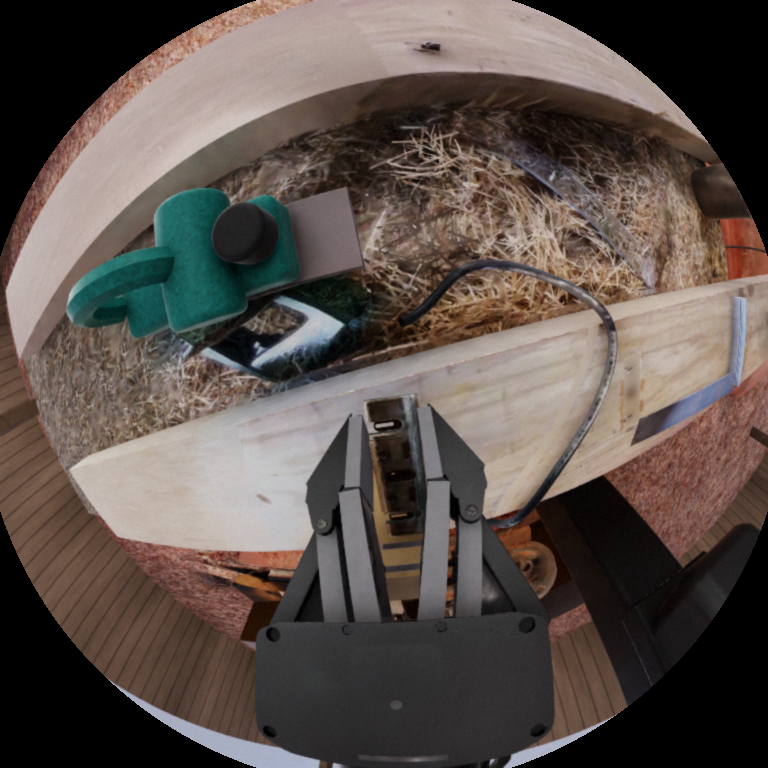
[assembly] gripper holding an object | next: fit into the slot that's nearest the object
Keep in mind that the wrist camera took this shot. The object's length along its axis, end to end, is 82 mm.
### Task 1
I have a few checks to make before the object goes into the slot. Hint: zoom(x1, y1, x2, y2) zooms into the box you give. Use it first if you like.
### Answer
zoom(310, 360, 520, 570)
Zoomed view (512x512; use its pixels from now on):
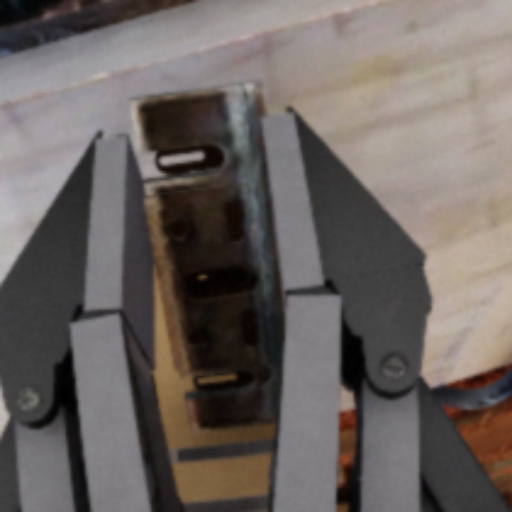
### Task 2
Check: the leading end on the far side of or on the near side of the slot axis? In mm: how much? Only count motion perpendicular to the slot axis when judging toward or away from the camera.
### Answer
0.5 mm to the far side
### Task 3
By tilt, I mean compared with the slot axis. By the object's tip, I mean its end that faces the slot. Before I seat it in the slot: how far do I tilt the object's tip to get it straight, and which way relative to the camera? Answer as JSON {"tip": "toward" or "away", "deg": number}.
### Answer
{"tip": "away", "deg": 10}
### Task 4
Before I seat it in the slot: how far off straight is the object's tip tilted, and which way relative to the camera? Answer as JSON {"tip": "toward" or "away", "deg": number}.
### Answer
{"tip": "toward", "deg": 10}
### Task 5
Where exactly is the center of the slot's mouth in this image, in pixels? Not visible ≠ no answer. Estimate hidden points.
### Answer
(234, 450)
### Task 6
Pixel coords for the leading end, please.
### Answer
(246, 423)
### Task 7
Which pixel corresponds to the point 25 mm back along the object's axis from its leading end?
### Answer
(234, 338)
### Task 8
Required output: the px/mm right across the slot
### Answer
4.1
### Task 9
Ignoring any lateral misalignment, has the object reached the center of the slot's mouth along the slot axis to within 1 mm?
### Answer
No
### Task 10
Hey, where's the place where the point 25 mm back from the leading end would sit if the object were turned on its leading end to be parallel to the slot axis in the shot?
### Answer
(234, 350)
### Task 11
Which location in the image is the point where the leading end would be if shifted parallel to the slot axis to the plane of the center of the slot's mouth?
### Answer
(249, 446)
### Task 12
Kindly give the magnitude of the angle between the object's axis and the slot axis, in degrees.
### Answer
10
